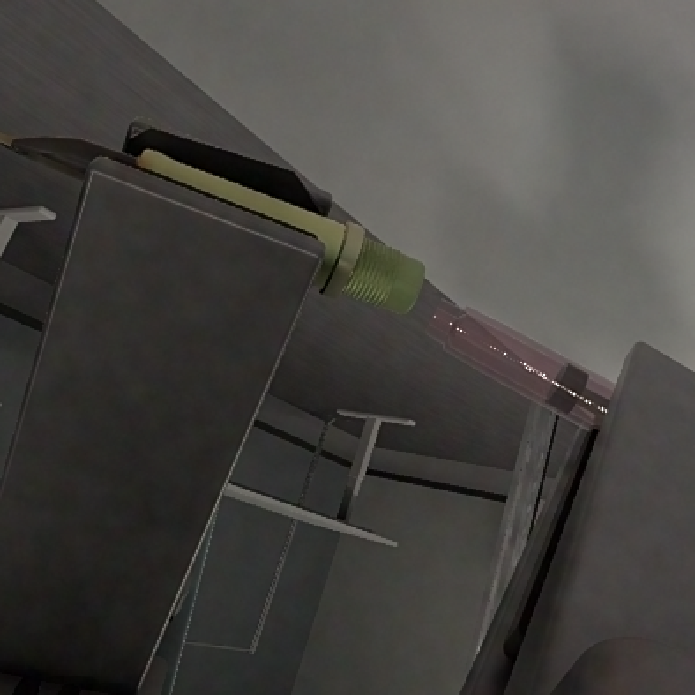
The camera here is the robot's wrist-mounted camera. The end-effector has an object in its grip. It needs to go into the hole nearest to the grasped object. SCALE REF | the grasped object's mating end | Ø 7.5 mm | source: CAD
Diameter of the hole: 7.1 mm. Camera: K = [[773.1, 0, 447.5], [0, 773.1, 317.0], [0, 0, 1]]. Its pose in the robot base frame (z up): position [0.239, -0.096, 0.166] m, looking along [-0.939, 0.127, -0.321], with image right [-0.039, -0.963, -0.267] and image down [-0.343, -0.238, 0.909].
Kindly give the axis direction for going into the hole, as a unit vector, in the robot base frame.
[0.42, 0.91, 0.01]
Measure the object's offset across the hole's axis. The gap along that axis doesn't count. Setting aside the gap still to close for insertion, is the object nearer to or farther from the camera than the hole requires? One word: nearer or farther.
nearer
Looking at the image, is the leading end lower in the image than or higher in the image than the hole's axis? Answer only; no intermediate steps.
Lower
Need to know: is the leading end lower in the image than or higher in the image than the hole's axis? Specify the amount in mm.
Lower, 2.6 mm
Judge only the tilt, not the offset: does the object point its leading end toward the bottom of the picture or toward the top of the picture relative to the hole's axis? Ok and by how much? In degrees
Up, 7°
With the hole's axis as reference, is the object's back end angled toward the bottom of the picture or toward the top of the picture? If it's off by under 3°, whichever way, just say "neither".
Down
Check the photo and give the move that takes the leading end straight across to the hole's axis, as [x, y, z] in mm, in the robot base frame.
[-4.9, 2.3, -4.7]
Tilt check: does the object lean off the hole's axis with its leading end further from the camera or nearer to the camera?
Further
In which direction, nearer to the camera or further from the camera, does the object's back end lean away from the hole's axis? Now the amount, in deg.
Nearer, 17°
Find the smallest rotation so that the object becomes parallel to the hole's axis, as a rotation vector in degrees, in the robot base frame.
[12, -5, -14]
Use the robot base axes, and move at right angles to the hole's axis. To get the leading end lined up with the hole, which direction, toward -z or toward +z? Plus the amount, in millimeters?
-z, 4.7 mm
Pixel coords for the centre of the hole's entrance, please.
(414, 289)
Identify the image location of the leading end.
(433, 316)
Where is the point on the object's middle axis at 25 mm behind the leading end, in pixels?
(589, 400)
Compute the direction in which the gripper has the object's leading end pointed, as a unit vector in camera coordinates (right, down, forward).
[-0.88, -0.48, 0.02]
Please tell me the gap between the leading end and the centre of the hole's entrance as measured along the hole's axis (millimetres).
2.5 mm
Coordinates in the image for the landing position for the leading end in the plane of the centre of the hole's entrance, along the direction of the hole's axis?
(417, 310)
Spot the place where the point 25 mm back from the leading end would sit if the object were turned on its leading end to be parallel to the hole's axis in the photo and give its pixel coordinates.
(583, 373)
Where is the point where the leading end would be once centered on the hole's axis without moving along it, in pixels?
(429, 295)
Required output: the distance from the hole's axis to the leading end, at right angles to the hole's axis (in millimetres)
7.2 mm
